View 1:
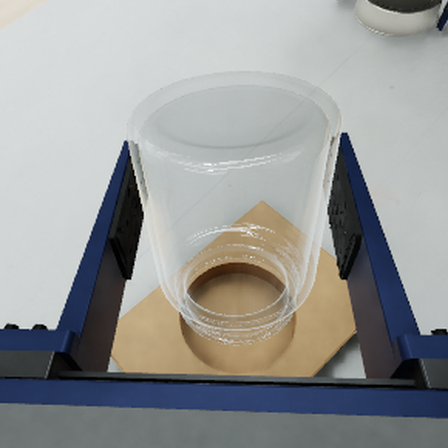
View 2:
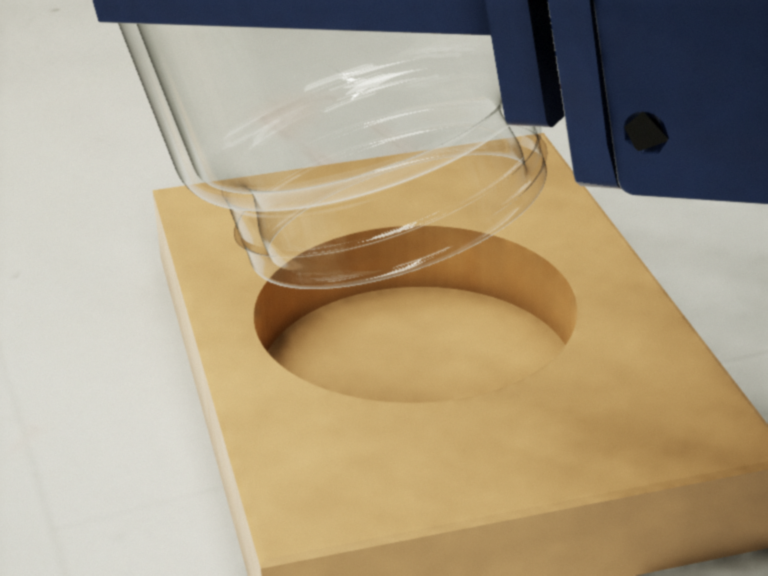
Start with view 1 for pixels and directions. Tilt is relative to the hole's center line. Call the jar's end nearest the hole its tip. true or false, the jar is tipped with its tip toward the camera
true
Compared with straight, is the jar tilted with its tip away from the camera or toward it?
It's tilted with its tip toward the camera.
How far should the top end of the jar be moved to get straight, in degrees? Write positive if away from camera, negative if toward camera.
-18°
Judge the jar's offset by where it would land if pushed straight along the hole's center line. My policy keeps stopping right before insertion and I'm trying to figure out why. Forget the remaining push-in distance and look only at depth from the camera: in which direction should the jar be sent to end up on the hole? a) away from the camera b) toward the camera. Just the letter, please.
b
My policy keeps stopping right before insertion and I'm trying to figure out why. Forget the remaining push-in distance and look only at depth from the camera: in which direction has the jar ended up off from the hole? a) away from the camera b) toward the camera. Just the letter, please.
a
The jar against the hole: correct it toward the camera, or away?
toward the camera
